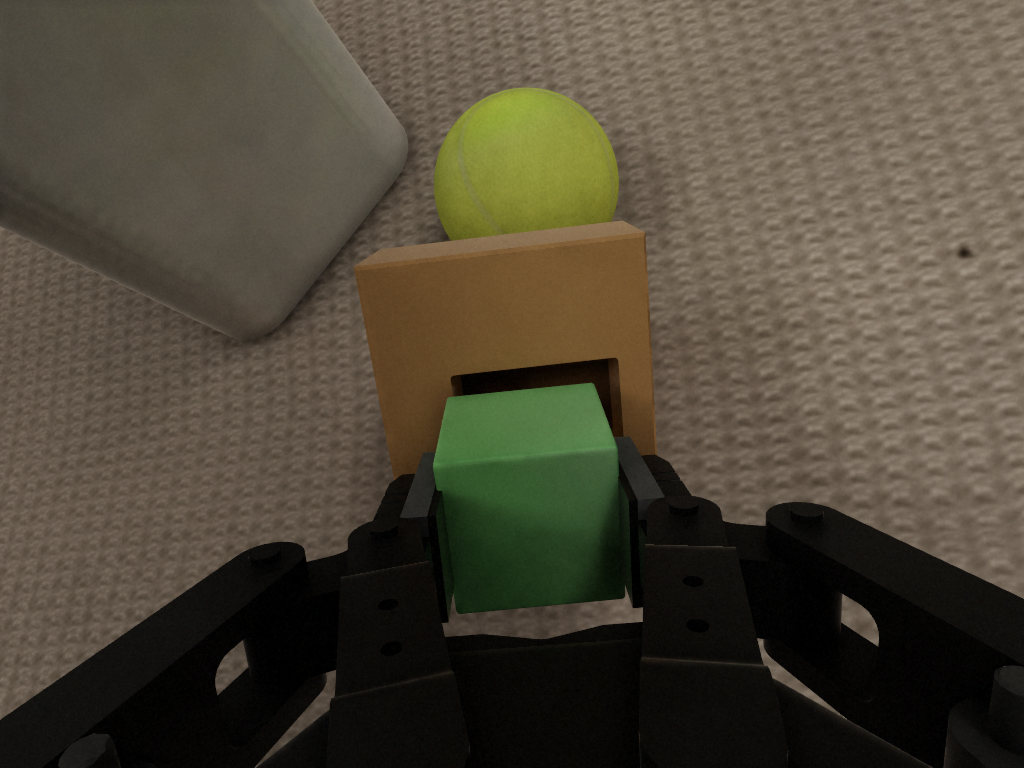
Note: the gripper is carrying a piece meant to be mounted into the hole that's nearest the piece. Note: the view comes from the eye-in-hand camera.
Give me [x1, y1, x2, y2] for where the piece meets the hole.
[300, 170, 730, 600]
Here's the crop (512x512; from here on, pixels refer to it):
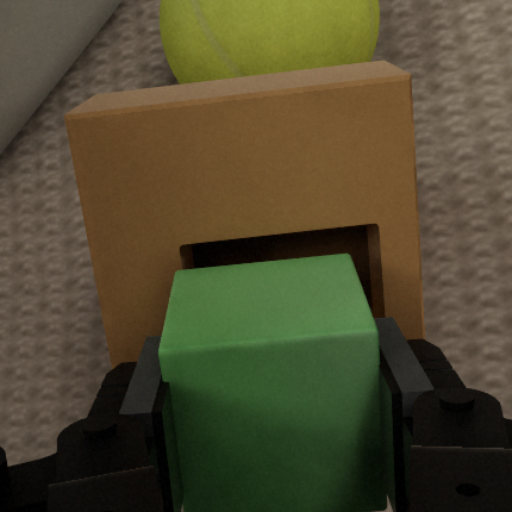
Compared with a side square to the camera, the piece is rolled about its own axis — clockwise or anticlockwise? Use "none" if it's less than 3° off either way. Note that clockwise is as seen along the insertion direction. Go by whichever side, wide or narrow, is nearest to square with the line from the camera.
none
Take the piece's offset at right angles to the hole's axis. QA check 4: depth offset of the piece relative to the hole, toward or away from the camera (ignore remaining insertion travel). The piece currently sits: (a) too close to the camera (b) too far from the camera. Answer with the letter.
b
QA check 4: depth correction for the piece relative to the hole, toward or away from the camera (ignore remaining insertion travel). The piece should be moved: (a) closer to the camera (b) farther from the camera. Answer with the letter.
a
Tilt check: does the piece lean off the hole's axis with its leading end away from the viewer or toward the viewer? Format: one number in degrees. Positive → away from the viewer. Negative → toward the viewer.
-2
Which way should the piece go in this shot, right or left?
It should go right.
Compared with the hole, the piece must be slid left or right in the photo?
Right
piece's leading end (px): (270, 339)
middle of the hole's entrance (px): (288, 326)
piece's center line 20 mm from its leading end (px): (274, 387)
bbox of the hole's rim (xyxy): [178, 222, 391, 421]
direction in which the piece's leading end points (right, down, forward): [-0.01, -0.35, 0.94]
